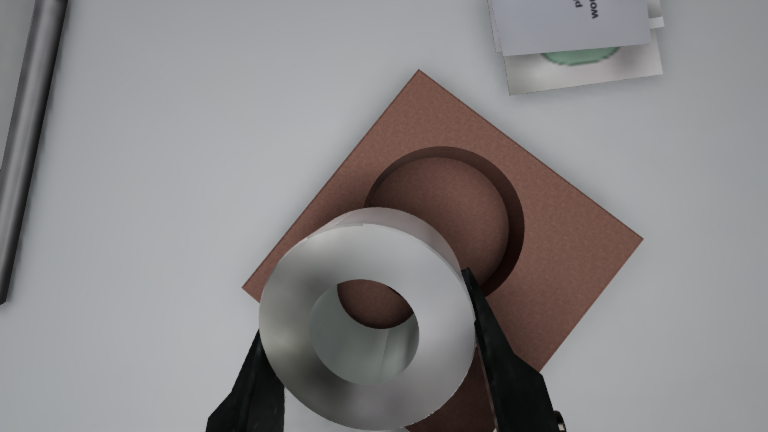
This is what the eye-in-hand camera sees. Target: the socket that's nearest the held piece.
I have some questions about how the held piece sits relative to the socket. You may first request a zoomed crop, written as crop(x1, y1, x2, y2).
crop(150, 2, 580, 432)
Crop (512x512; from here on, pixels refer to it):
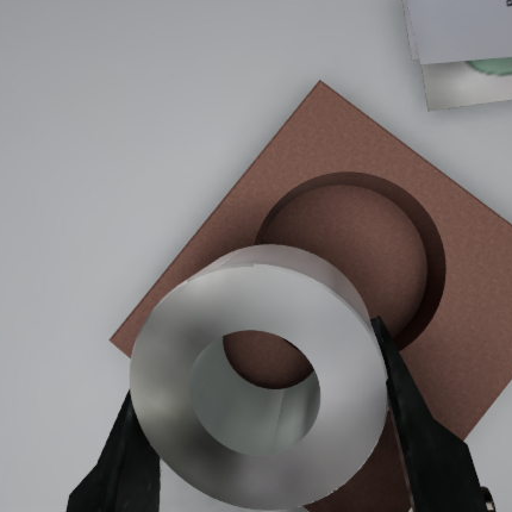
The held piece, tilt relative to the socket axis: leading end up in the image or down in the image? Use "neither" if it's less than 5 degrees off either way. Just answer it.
Up
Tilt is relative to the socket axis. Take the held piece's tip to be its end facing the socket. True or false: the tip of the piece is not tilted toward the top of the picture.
False
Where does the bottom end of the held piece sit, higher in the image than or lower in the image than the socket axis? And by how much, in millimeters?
Lower, 24.1 mm
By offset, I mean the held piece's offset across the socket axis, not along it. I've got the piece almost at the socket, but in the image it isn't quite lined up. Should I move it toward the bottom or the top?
top
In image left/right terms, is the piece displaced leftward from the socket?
Yes
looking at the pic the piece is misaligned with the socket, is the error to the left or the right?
to the left
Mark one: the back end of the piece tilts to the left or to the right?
left
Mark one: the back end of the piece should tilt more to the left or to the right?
right
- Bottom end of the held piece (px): (271, 342)
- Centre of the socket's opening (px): (347, 266)
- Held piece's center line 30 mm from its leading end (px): (255, 388)
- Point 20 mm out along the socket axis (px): (356, 264)
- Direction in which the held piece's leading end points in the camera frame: [0.12, -0.17, 0.98]
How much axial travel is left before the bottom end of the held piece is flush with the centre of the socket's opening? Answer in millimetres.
Can't tell exactly from nearly end-on: probably 0 to 13 mm. A side view would settle it.
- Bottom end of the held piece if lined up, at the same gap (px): (350, 266)
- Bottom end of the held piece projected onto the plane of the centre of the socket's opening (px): (273, 338)
